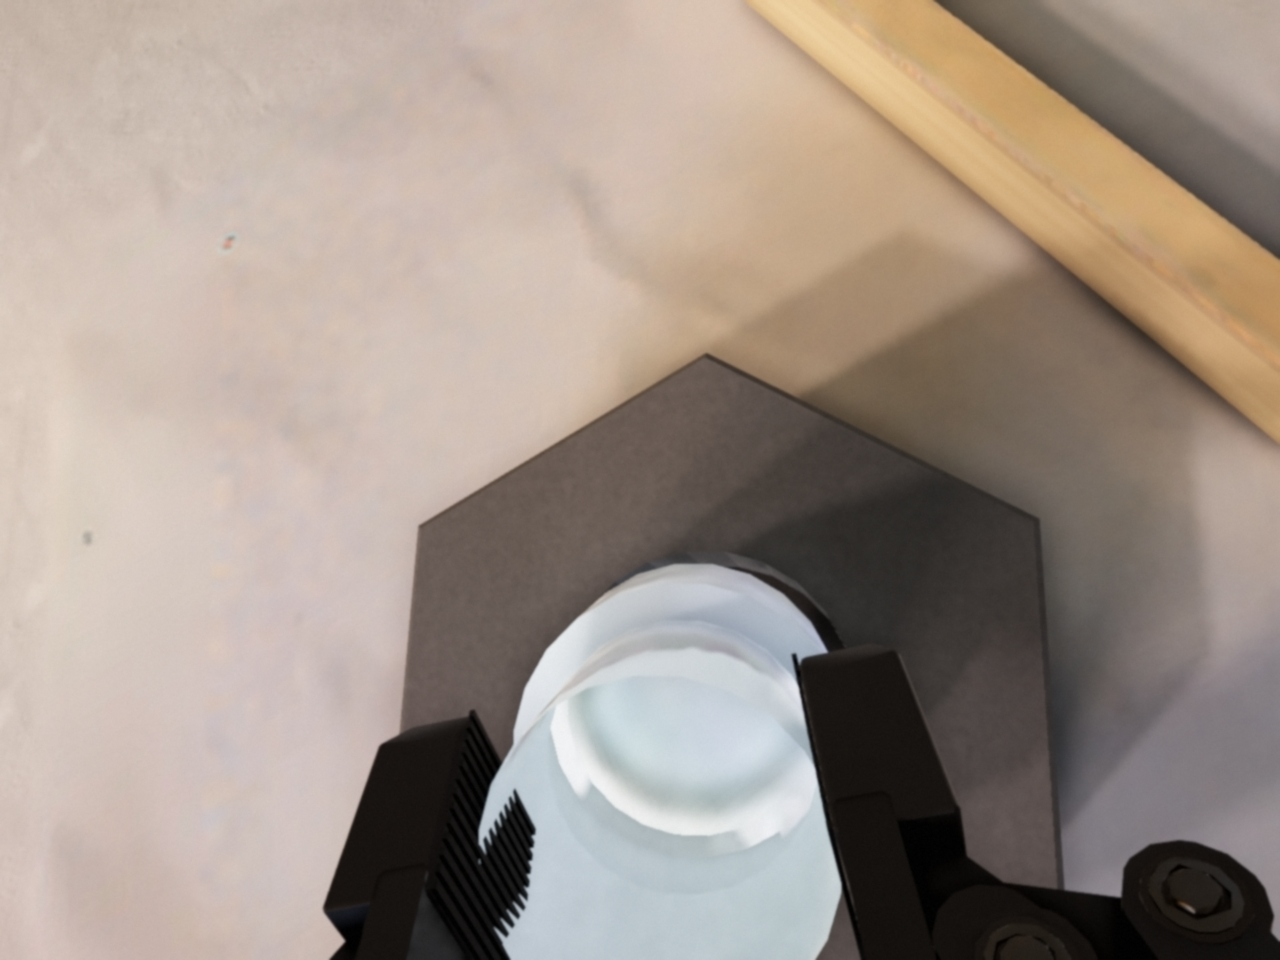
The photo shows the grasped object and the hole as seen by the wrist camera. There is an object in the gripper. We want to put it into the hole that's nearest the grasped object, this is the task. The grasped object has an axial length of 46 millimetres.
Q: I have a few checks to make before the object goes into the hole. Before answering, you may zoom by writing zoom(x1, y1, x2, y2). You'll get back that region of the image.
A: zoom(330, 320, 970, 960)
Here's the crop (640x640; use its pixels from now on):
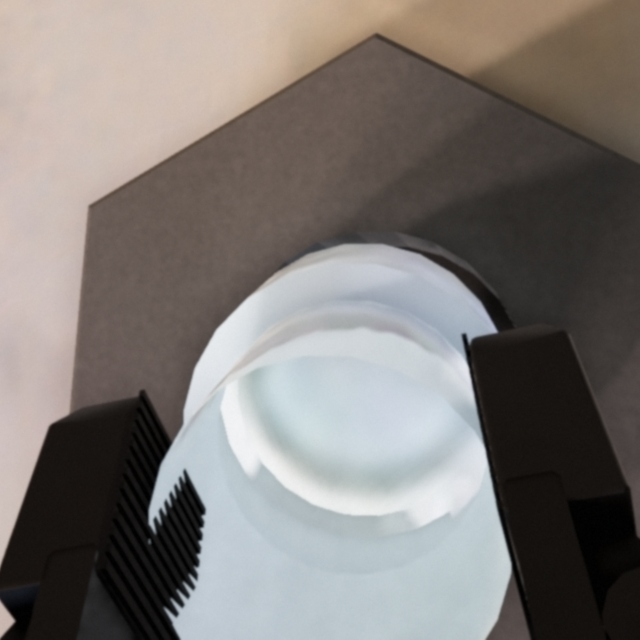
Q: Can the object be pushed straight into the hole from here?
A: Not yet. Swing the object's tail end 6° left and 16° up in the image, pivoting on its leading end. Then slide it straight in.
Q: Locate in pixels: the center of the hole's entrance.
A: x=368, y=388
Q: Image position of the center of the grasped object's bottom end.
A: x=363, y=386
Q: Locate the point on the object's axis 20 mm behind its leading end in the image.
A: x=350, y=439
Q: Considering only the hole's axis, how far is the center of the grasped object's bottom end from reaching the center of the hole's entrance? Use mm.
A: Can't tell exactly from nearly end-on: roughly 0 to 10 mm. A look from the side would help.
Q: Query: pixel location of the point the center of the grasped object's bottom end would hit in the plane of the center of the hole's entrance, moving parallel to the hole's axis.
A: x=369, y=386
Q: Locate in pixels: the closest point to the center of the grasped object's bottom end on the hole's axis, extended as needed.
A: x=362, y=388
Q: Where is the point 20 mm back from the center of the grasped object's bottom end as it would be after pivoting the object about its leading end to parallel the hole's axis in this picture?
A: x=329, y=388
